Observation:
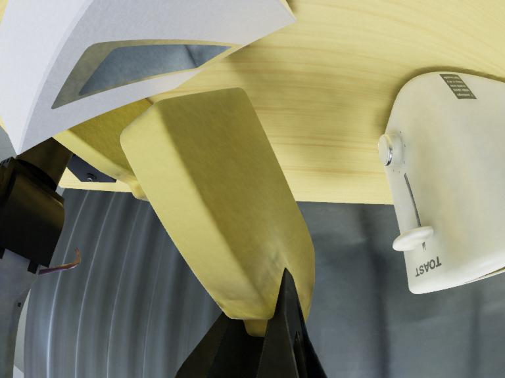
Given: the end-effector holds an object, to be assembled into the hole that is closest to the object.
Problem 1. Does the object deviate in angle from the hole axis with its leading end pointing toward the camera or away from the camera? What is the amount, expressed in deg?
away, 5 deg
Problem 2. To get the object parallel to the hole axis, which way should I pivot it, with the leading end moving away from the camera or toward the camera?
toward
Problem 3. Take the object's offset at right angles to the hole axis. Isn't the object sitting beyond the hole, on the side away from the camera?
Yes
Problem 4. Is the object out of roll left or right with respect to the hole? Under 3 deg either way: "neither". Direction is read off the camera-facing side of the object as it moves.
neither
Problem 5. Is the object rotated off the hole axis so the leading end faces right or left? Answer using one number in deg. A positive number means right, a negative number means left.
1
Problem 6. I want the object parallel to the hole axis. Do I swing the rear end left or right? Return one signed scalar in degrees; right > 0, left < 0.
1
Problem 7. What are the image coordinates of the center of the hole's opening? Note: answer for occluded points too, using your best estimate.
[171, 60]
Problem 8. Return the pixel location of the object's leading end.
[192, 101]
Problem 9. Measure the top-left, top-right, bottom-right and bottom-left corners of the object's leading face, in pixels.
[118, 131], [155, 99], [242, 85], [210, 103]
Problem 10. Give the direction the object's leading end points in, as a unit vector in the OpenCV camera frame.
[-0.43, -0.86, -0.28]
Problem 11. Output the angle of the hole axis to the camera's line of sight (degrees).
74 deg
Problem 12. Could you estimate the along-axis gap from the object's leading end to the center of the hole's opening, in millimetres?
20.6 mm
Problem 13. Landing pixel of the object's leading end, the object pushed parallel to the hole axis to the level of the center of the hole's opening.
[173, 66]
